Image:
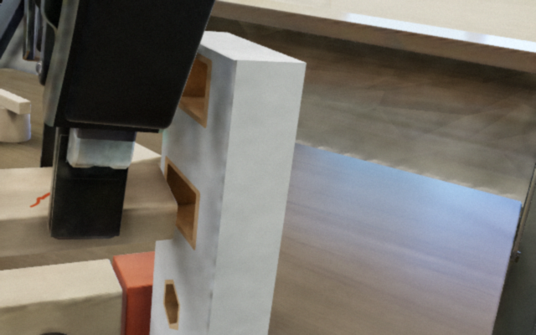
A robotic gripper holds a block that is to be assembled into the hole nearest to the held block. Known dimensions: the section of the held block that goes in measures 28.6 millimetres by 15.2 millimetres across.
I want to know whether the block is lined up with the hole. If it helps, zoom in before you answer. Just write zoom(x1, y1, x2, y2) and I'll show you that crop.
zoom(0, 15, 320, 335)
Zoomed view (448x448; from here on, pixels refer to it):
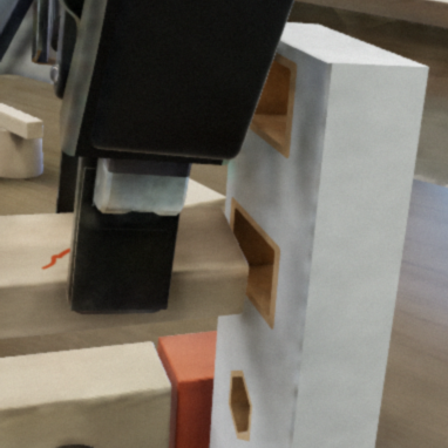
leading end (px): (232,258)
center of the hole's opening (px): (251,259)
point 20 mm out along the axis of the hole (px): (172,265)
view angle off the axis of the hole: 71.4 degrees
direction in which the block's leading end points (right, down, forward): [0.90, -0.05, 0.43]
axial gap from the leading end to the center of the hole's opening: 3 mm
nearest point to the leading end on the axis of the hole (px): (240,260)
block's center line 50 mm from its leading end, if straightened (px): (23,272)
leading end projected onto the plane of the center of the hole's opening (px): (242,257)
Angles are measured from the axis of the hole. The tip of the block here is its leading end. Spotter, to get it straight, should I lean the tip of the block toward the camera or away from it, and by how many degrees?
Away from the camera, 1.9°
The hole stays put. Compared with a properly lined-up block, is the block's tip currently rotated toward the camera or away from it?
The tip is rotated 1.9° toward the camera.
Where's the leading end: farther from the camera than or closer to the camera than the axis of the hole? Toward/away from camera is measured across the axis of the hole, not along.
farther
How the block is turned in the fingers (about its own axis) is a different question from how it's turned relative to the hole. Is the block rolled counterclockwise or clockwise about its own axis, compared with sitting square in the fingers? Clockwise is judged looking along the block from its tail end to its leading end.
clockwise
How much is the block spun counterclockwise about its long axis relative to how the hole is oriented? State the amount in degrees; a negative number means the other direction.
-12.1
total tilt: 2.0 degrees
